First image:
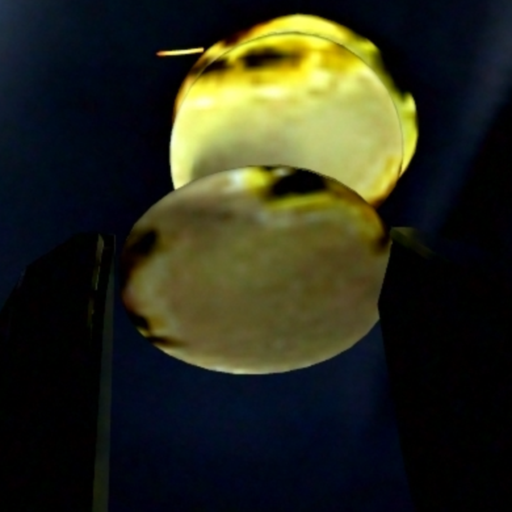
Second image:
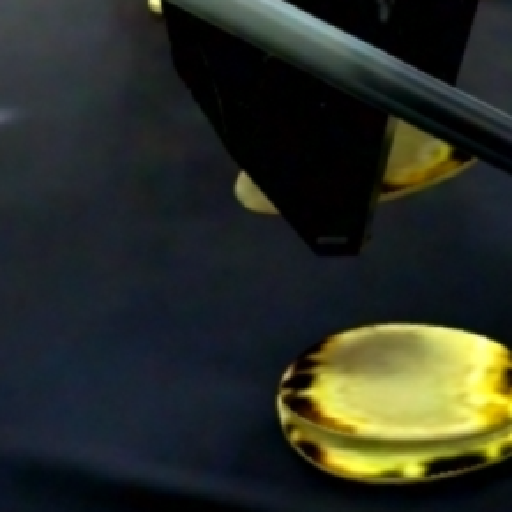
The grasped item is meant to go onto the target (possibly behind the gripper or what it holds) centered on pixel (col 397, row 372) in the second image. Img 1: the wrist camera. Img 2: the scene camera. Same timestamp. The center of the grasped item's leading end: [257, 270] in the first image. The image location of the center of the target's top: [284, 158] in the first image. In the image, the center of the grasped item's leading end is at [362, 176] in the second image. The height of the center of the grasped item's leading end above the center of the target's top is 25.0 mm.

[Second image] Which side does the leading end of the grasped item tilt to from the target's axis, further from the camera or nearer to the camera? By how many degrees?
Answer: 3° nearer
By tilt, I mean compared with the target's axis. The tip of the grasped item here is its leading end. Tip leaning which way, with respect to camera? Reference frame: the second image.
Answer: Toward the camera.
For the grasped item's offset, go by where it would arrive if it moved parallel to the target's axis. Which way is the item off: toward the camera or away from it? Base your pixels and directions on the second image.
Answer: Away from the camera, 5.5 mm.
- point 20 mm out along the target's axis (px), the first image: [291, 214]
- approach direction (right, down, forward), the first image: [0.09, -0.48, 0.87]
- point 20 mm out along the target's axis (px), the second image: [395, 227]
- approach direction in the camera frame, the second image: [0.03, 0.91, 0.41]
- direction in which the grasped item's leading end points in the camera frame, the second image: [0.22, 0.91, 0.34]
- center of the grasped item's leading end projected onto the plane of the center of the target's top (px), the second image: [365, 355]
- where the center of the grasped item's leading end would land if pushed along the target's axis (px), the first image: [254, 193]
